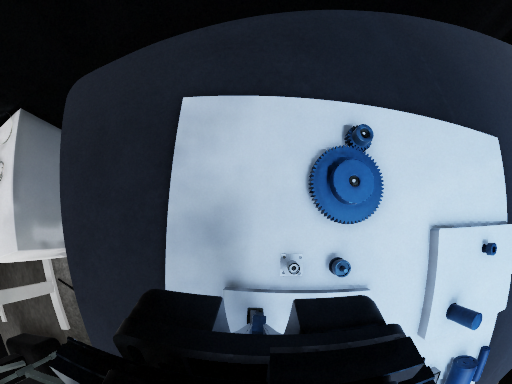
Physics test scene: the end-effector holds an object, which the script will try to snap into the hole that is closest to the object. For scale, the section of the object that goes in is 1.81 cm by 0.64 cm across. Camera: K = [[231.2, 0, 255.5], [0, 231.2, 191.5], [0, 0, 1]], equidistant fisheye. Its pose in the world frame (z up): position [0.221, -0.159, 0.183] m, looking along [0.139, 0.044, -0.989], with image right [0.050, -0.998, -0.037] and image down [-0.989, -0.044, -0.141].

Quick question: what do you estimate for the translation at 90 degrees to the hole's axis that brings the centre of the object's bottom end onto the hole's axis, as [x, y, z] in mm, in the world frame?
[0.2, 2.4, 0.0]
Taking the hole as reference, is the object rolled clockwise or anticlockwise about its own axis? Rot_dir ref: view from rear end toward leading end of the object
Clockwise
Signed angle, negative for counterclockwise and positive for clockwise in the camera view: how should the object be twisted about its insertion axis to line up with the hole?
-6°
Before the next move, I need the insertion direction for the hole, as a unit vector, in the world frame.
[0.00, 0.00, -1.00]
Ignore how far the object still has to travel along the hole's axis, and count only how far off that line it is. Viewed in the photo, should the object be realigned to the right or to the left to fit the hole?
Left
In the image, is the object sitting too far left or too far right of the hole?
Right
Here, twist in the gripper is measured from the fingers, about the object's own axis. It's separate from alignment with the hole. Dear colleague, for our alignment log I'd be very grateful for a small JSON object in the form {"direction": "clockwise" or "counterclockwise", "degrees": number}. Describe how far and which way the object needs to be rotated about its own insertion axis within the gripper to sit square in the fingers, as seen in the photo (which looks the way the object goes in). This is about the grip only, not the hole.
{"direction": "counterclockwise", "degrees": 7}
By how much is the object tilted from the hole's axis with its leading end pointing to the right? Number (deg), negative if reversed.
-1
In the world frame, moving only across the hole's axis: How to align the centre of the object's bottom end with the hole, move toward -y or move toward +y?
+y
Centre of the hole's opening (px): [254, 321]
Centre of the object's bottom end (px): [257, 322]
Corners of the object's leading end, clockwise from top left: [255, 311], [263, 312], [260, 333], [251, 331]
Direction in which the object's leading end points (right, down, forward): [0.02, 0.14, 0.99]
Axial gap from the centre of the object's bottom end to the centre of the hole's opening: 1 mm
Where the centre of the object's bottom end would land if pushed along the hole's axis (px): [257, 321]
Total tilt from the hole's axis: 1°
